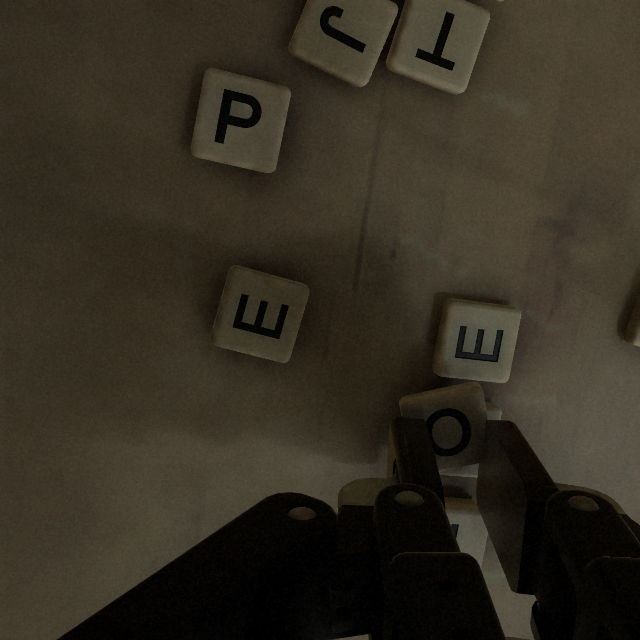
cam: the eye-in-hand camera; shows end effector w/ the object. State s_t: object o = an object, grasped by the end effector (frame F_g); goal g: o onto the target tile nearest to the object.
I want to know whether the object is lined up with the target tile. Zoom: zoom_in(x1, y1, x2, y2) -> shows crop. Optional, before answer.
zoom_in(260, 310, 510, 560)
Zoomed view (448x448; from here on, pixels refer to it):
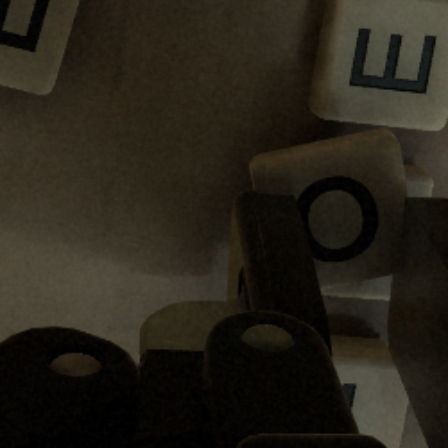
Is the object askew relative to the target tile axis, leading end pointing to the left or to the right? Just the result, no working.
Right
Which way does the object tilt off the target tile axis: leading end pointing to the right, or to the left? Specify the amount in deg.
Right, 7.0 degrees
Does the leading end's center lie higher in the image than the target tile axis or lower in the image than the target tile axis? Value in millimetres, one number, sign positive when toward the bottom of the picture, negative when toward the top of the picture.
-6.8
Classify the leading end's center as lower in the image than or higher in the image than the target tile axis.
Higher
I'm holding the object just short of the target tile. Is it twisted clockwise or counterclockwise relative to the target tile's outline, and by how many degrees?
Counterclockwise, 20.7 degrees.
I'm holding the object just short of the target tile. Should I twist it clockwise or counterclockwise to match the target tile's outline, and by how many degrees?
Clockwise, 20.7 degrees.
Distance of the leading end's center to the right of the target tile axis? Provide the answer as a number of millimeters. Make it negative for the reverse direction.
-6.9
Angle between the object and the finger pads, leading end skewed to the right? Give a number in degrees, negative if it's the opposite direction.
-2.5
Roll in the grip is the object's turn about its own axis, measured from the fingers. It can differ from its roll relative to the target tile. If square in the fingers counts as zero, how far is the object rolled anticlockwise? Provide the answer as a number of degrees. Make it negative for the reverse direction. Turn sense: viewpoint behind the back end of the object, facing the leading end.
14.4
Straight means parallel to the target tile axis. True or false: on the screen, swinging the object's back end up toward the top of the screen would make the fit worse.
False
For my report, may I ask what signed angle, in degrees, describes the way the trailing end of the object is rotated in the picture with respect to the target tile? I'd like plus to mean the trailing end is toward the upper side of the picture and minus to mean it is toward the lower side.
-3.8°
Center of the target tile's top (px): (361, 234)
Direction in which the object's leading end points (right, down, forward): [-0.04, -0.25, 0.97]
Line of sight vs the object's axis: 25.5 degrees
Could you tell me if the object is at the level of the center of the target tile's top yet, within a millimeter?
No
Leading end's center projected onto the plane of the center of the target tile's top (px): (314, 190)
